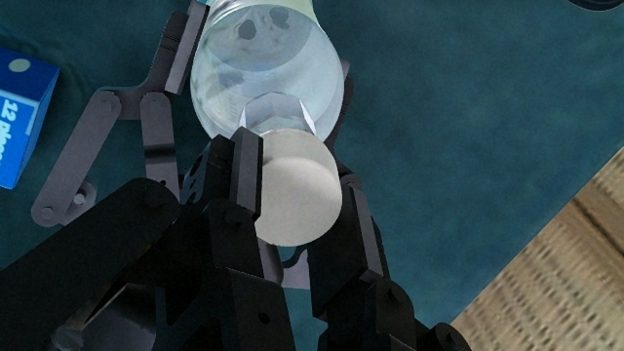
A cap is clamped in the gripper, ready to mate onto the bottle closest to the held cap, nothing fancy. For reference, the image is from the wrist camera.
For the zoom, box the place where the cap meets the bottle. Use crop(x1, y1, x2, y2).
crop(160, 80, 350, 270)
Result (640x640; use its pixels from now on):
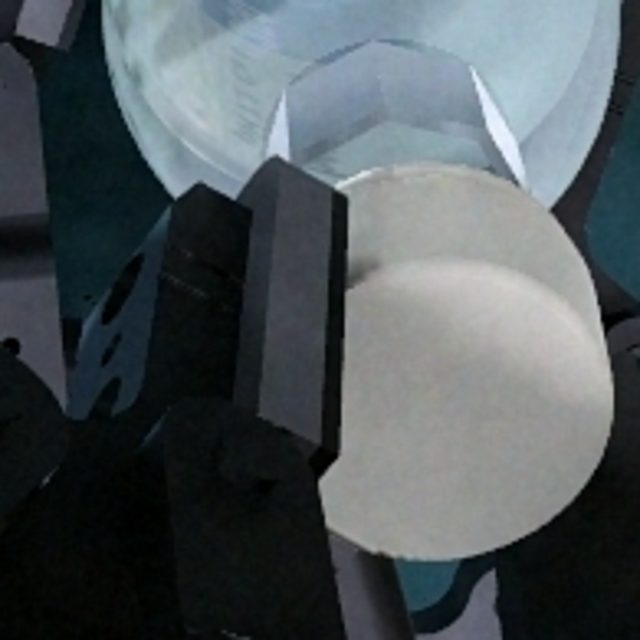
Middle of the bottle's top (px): [400, 230]
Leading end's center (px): [421, 308]
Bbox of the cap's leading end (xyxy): [255, 160, 584, 445]
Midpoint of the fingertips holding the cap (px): [425, 387]
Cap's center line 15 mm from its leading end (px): [434, 397]
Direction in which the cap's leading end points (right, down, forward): [-0.11, -0.50, 0.86]
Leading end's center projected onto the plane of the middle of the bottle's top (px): [411, 259]
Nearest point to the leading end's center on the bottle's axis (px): [409, 279]

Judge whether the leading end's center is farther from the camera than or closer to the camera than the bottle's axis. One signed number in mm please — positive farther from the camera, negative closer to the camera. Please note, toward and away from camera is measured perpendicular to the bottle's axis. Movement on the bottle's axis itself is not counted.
+3.2

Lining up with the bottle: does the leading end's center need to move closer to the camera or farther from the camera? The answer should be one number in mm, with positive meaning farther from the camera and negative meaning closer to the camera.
-3.2

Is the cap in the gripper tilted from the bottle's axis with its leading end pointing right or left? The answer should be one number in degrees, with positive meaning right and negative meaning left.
+1

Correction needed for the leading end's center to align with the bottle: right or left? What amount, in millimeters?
Left, 0.5 mm
